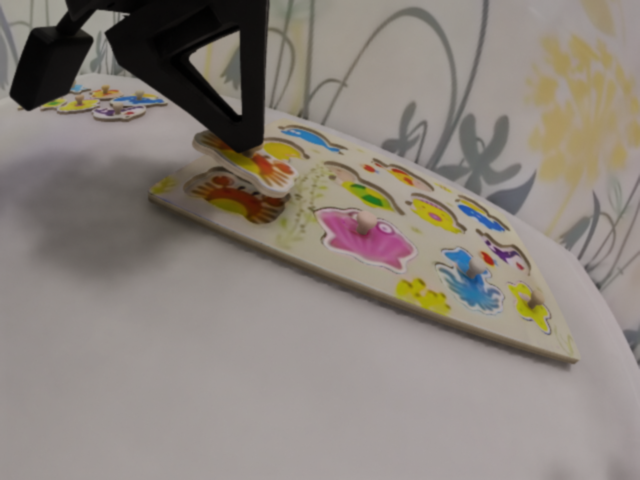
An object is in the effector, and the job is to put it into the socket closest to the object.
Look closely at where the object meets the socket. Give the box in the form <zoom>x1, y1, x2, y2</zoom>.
<zoom>170, 90, 370, 290</zoom>
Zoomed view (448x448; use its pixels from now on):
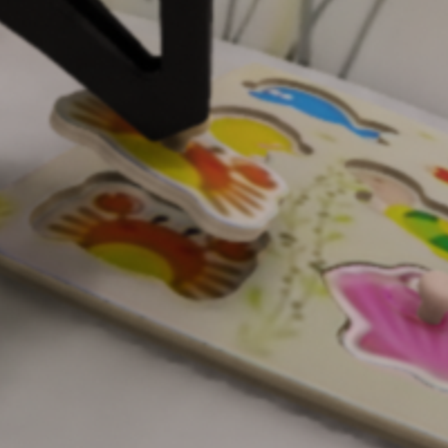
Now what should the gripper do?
Swing the object's upper end 14.6 degrees left, pivoting on its lower end. Shift the object 2 mm left. Then slide it straight in.
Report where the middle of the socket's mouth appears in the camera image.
[152, 225]
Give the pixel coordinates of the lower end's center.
[172, 158]
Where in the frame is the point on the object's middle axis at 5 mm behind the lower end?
[180, 141]
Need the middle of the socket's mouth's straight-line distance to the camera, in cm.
16.2 cm
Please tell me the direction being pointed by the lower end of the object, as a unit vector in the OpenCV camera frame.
[-0.52, 0.70, 0.49]
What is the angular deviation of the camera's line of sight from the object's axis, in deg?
67.1 degrees
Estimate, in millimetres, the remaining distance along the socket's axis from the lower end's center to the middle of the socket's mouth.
20 mm
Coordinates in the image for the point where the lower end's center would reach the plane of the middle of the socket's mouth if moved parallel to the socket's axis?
[159, 227]
